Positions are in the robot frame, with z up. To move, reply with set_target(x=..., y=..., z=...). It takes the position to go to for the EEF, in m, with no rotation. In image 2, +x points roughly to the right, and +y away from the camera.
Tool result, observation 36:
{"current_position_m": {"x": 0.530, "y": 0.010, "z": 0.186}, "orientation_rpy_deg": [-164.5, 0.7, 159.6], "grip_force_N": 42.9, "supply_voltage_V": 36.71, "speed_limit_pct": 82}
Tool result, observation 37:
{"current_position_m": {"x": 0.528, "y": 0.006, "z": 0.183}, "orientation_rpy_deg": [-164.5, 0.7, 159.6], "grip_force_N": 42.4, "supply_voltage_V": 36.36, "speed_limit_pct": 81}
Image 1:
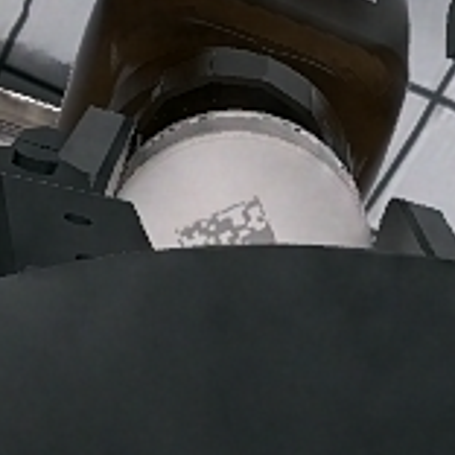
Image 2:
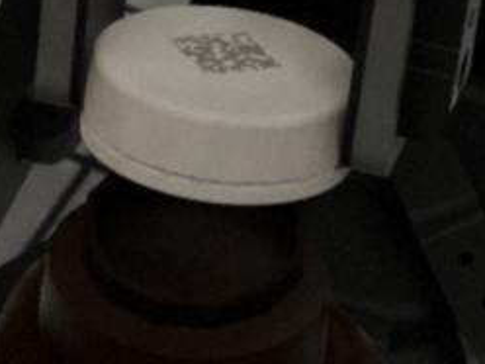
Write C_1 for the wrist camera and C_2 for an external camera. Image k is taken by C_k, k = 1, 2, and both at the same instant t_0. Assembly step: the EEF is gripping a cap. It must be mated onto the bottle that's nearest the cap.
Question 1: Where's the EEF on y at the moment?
0.006 m
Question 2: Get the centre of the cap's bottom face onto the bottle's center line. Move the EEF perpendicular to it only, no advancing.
set_target(x=0.526, y=0.008, z=0.183)
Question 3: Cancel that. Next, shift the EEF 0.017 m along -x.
set_target(x=0.511, y=0.006, z=0.183)
